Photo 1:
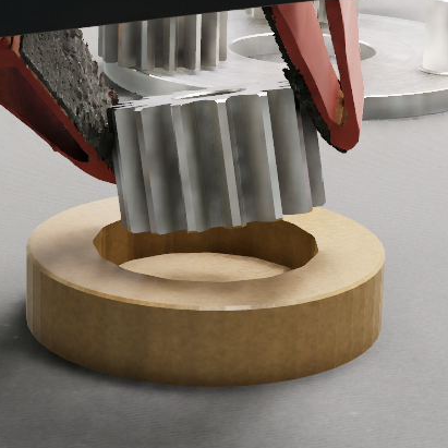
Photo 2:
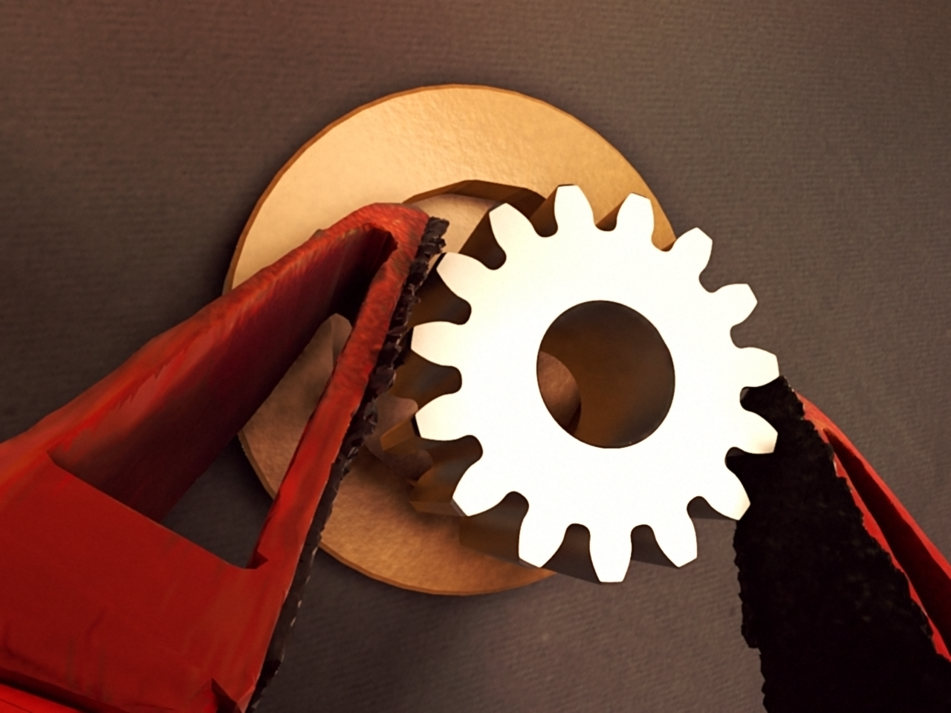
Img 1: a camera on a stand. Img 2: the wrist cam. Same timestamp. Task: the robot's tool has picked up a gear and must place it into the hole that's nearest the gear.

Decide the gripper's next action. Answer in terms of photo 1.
Tilt the gear's tail end 9 degrees right and 10 degrees towards the camera, pivoting on its leading end. Shift the gear 3.7 mm left and 8.0 mm away from the camera. Then push it straight in.
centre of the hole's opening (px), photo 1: x=206, y=242
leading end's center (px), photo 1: x=224, y=214
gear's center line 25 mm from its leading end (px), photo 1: x=208, y=95
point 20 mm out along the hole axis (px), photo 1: x=208, y=152
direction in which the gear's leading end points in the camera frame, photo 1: [0.13, 0.99, 0.10]
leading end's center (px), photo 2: x=529, y=403
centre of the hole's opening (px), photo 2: x=491, y=341
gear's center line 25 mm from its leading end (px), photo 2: x=606, y=373
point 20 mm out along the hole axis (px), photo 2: x=555, y=340
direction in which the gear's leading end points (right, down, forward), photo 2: [-0.25, 0.19, 0.95]
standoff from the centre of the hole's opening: 8.9 mm
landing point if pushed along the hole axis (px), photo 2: x=502, y=398
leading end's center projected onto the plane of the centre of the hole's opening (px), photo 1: x=223, y=255

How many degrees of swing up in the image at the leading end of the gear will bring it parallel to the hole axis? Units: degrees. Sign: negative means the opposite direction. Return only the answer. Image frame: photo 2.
+11

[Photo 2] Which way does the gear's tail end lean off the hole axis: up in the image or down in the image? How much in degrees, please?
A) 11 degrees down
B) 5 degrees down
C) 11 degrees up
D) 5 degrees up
C

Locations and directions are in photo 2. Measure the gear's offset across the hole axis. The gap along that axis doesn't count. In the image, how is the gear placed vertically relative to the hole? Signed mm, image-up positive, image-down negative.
-8.5 mm
